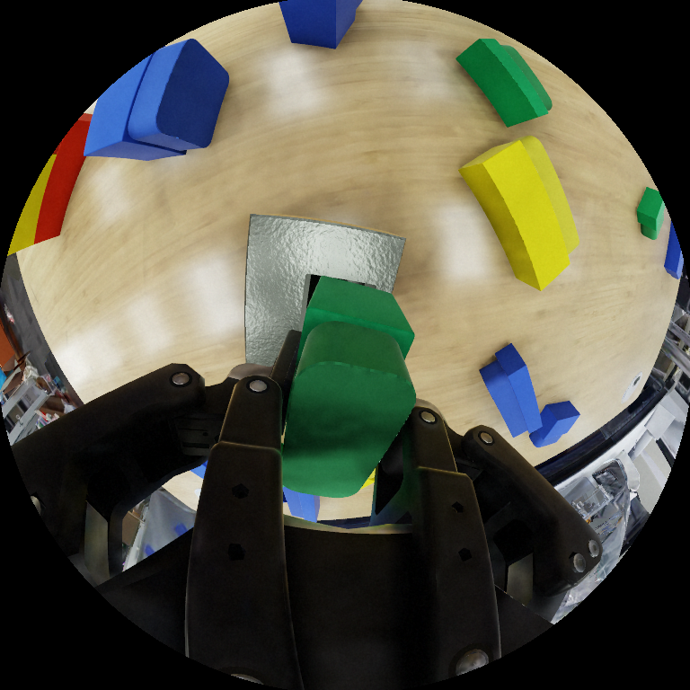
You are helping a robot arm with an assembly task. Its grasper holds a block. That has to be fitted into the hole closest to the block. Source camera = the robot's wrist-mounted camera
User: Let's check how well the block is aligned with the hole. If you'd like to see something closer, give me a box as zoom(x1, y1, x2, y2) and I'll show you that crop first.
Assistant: zoom(220, 240, 550, 570)
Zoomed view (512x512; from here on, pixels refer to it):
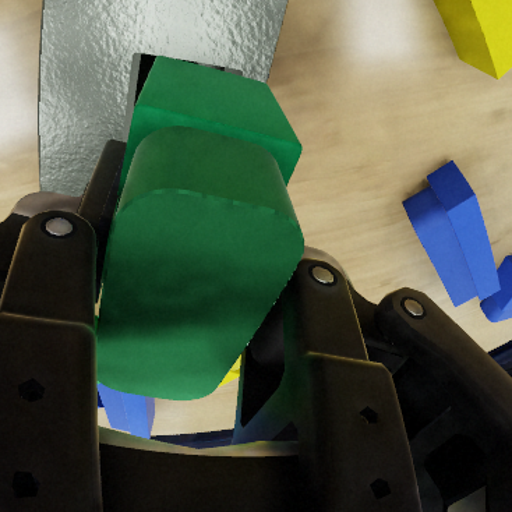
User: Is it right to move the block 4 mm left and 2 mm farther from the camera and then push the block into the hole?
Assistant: Not yet. Swing the block's rear end 2 degrees right, pivoting on its leading end. Roll it 4 degrees counterclockwise, as seen from its rear end. Then make that move, and slide it straight in.
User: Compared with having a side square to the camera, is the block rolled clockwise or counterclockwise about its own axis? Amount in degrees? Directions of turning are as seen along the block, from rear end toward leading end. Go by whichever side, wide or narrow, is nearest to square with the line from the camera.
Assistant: 11 degrees clockwise
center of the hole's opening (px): (171,156)
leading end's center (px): (185,167)
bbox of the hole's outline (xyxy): [114, 51, 243, 236]
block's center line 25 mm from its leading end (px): (182,219)
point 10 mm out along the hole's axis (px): (170,173)
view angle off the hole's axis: 29 degrees
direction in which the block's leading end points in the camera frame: [0.01, -0.49, 0.87]
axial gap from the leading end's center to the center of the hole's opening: 10 mm
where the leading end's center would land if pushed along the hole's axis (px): (184,152)
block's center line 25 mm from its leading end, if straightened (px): (185,220)
